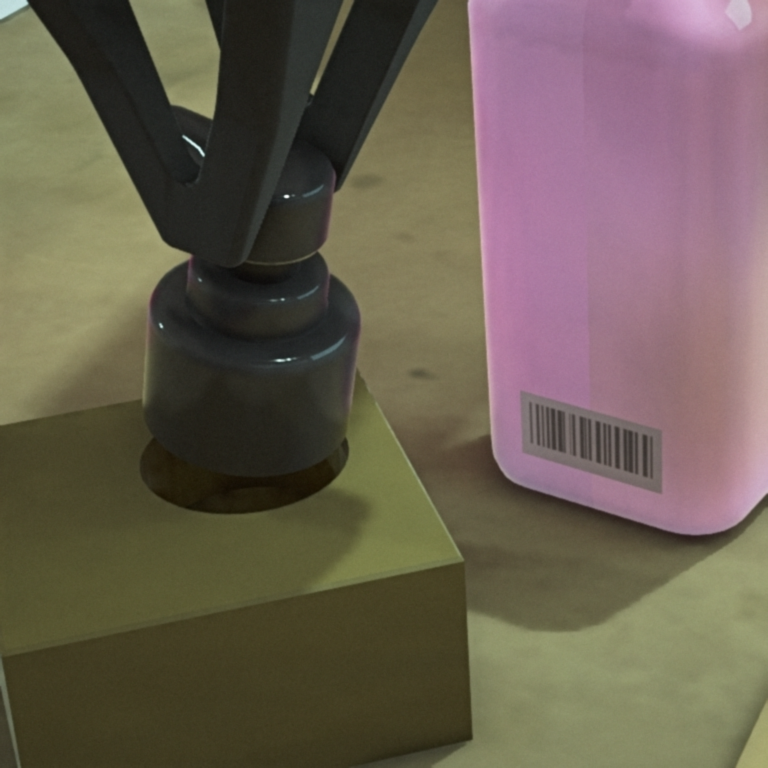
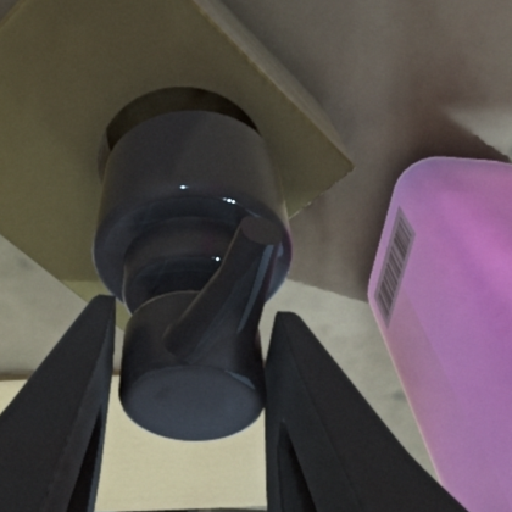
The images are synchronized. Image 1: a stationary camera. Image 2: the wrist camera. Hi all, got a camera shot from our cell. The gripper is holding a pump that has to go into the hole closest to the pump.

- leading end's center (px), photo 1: x=246, y=411
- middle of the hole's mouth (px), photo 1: x=244, y=456
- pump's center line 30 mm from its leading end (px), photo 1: x=260, y=265
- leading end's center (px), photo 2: x=191, y=183
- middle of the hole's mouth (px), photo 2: x=181, y=166
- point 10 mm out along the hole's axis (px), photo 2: x=181, y=188
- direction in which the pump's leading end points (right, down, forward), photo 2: [0.05, -0.60, 0.80]
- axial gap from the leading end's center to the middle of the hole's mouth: 0.78 cm
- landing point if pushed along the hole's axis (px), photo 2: x=190, y=166
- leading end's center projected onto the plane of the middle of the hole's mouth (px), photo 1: x=250, y=450
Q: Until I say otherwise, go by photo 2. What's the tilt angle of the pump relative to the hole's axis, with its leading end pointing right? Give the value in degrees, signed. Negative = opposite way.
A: +1
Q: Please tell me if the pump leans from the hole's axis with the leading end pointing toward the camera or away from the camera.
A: toward
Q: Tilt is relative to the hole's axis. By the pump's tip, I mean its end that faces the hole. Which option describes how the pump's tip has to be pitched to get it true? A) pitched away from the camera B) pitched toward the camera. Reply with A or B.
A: A
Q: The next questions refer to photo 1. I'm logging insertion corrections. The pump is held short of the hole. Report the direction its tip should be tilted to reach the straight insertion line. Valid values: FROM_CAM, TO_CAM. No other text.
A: TO_CAM
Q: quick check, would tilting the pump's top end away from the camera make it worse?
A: no
